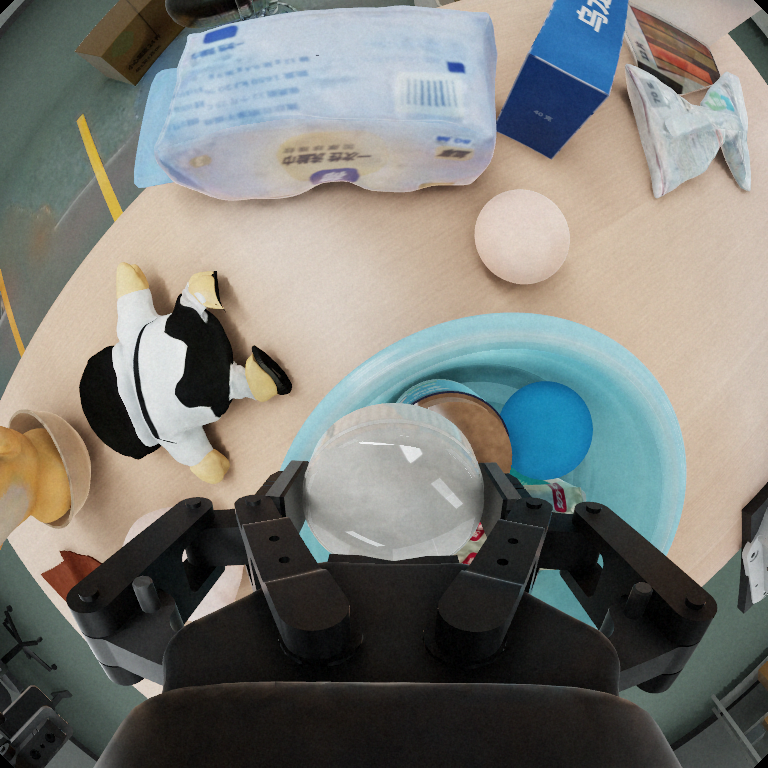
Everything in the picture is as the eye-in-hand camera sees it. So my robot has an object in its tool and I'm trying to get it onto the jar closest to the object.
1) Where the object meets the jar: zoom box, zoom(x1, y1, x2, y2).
zoom(210, 290, 570, 650)
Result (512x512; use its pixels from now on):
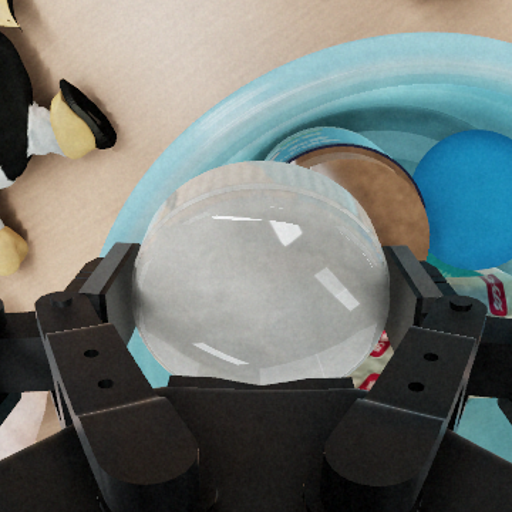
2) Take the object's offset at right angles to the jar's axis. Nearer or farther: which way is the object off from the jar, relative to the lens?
Nearer
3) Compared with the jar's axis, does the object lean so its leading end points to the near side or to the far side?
near side
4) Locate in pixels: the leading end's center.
(260, 270)
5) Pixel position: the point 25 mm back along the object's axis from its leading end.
(260, 325)
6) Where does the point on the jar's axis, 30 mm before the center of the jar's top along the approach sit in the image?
(358, 281)
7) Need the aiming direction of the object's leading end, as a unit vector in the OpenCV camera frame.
[0.02, -0.33, 0.94]
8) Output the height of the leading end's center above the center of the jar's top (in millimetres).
28 mm
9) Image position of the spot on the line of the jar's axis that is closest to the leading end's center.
(357, 279)
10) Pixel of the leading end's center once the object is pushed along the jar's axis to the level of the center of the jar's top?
(261, 238)
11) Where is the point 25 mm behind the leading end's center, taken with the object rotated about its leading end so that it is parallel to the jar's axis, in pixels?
(259, 308)
